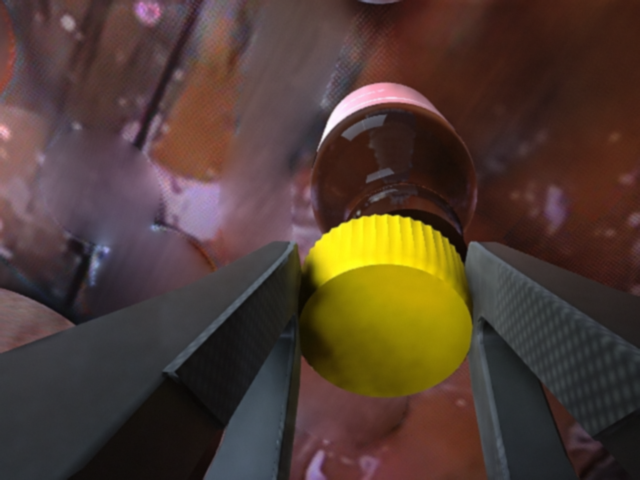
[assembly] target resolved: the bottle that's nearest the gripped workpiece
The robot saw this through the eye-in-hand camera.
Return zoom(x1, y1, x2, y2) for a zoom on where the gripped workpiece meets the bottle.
zoom(160, 10, 510, 360)
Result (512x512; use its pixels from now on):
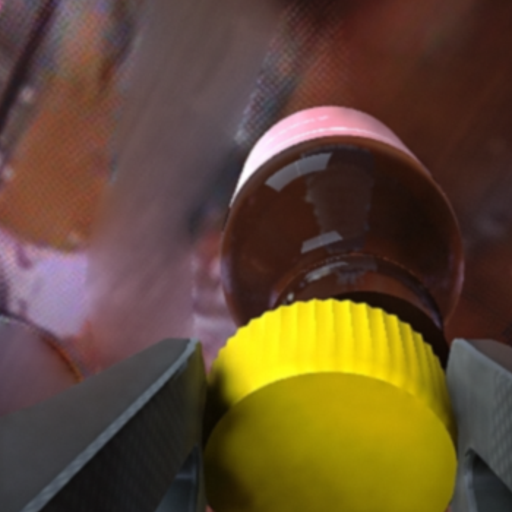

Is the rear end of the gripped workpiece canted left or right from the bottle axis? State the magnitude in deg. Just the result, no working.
1 deg left

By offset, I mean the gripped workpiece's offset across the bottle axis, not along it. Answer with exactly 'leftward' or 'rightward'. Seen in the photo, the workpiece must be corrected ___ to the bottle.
rightward

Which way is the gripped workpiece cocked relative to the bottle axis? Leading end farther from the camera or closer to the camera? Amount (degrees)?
10 deg closer

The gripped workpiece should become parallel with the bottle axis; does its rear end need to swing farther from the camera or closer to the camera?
closer
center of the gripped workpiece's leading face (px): (324, 404)
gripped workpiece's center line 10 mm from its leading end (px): (326, 454)
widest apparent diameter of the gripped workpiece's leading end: 244 px
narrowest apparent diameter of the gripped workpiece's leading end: 197 px
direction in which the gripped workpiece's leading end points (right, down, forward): [0.07, -0.52, 0.85]

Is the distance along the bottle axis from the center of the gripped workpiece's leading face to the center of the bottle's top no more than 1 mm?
no
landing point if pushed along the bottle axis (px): (322, 377)
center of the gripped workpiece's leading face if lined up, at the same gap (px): (365, 404)
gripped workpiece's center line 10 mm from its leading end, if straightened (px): (327, 442)
